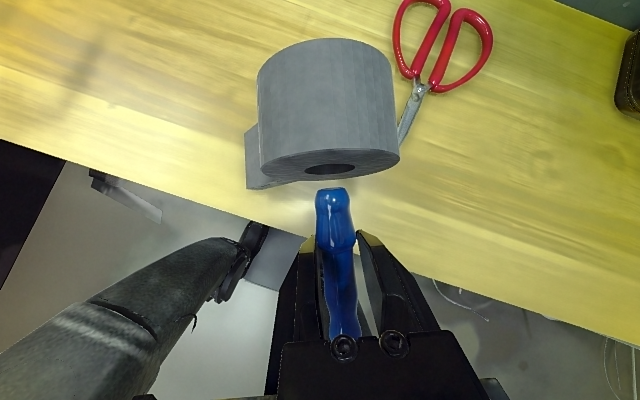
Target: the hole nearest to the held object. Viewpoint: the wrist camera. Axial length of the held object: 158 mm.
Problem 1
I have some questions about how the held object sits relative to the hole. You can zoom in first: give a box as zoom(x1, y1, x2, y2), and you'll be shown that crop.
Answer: zoom(180, 100, 430, 350)
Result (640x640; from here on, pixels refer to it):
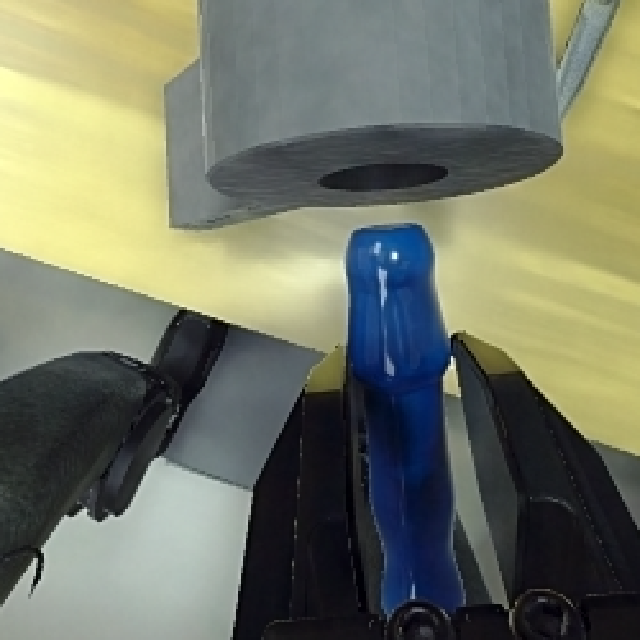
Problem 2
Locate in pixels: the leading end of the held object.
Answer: [386, 226]
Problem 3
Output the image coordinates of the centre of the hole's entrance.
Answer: [382, 178]
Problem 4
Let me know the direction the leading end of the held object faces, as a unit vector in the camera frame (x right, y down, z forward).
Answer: [-0.10, -0.99, -0.14]
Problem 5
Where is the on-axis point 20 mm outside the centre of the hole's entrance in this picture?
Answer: [389, 272]
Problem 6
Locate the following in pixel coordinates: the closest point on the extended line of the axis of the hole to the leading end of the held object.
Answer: [386, 228]
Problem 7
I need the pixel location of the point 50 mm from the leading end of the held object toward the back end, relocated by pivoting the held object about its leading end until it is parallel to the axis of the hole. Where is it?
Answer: [404, 477]
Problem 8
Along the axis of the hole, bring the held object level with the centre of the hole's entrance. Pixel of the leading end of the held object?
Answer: [382, 174]
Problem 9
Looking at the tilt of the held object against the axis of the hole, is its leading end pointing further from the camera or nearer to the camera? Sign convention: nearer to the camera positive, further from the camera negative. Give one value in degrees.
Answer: 12
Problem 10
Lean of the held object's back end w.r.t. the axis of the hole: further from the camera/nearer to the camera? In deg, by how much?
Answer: Further, 12 degrees
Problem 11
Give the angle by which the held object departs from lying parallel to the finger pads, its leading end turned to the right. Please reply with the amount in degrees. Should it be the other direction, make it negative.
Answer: -1
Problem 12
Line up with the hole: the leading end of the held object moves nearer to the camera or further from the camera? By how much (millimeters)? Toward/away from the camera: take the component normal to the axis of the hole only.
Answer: Unclear from this view: probably between 0 mm and 12 mm further. I'd look again from closer, or from another side.
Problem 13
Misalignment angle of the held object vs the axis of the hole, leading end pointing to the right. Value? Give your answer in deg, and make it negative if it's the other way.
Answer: -1
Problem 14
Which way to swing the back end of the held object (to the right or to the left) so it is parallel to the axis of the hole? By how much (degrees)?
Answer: Left, 1 degree
